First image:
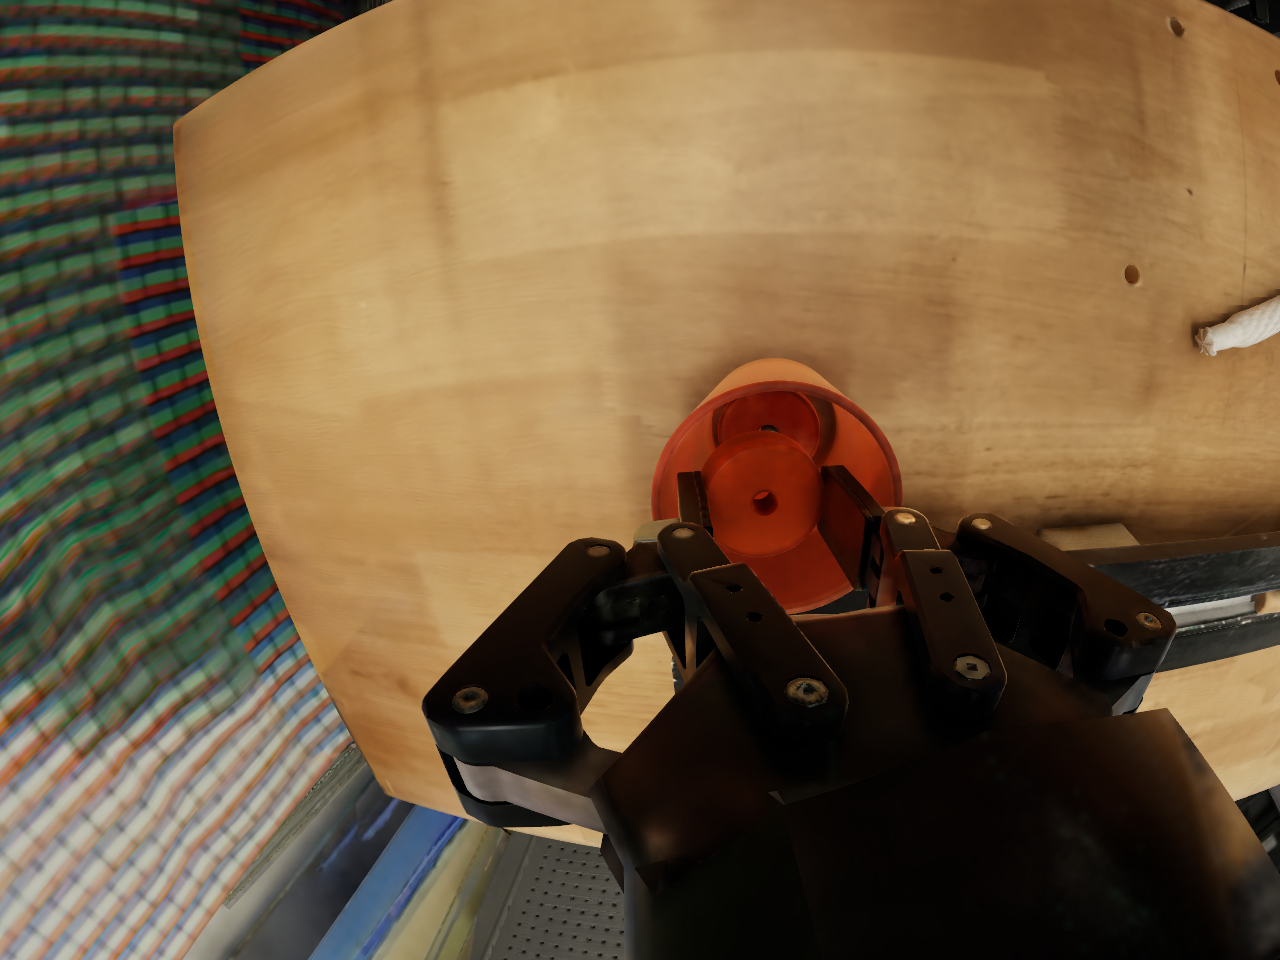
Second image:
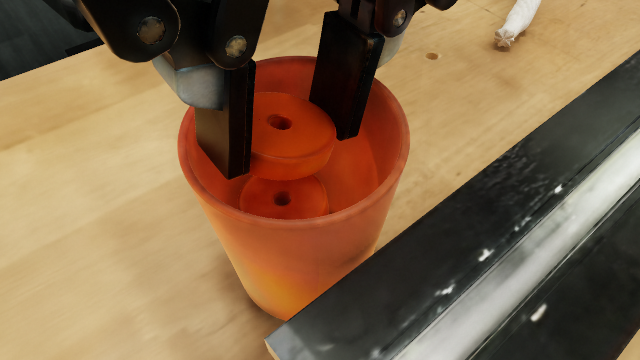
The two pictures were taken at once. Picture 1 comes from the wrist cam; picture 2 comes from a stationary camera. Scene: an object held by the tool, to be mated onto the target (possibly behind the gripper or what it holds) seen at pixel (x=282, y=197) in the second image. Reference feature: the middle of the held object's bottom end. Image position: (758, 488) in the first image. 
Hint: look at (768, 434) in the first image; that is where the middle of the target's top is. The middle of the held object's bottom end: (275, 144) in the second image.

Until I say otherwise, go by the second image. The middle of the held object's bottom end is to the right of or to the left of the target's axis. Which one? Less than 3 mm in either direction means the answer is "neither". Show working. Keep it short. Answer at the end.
Leading end at (275, 144), target at (282, 197)
Gap along the axis ≈ 37.0 mm
Pushed straight on, it lands at (281, 208)
Its miss has a component of 1.5 px left
Scale that way ≈ 2.46 px/mm
Offset = 1.5 / 2.46 = 0.6 mm
=> neither
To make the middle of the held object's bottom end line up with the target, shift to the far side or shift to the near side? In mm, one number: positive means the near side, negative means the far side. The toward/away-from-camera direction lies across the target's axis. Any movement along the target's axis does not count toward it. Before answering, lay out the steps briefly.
The second image: leading end at (275, 144), target at (282, 197)
The first image: leading end at (758, 488), target at (768, 434)
Let g be the gap along the axis, d the offset away from the second image's camera, and s the offset to the right in the second image
s ≈ -0.6 mm
In the second image it looks 18.1 mm out along the axis: 0.6 g + 0.8 d = 18.1
In the first image it looks 16.4 mm out along the axis: 0.34 g - 0.81 d + 0.48 s = 16.4
Solving: g = 37.0 mm, d = -5.1 mm
=> -5.1
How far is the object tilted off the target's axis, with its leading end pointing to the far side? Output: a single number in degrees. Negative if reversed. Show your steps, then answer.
If it were straight, the object would be seen about 44° from end-on
It's seen about 52° from end-on
Its back end leans 52 - 44 = 8° to the far side, so its leading end points to the near side
=> -8
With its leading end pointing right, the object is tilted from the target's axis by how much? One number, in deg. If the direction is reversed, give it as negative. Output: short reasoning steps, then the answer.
Leading end at (275, 144)
10 mm back along its center line: (278, 120)
If it were straight, that would be at (273, 123)
The difference has a component of 5.3 px right
At about 3.1 px/mm, that's 5.3 / 3.1 = 1.7 mm
Its back end leans asin(1.7 / 10) = 10° that way, so its leading end points left
=> -10
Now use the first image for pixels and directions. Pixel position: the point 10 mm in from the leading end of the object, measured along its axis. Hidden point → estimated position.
(764, 502)
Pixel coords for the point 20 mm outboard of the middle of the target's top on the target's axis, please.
(768, 455)
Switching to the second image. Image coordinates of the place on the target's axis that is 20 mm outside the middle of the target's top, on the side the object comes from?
(279, 165)
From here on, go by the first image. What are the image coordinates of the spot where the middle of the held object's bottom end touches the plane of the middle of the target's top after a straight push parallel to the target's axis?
(760, 445)
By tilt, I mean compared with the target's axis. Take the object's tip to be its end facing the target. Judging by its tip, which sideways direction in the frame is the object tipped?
Left
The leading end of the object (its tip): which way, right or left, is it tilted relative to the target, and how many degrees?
Left, 12°
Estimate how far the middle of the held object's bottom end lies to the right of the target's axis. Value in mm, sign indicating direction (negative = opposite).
-3.1
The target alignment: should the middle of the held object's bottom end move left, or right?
Right
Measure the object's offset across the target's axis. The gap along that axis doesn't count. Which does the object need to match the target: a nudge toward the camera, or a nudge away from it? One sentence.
It needs a nudge toward the camera.
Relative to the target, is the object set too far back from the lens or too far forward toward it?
Too far back from the lens, 4.3 mm.
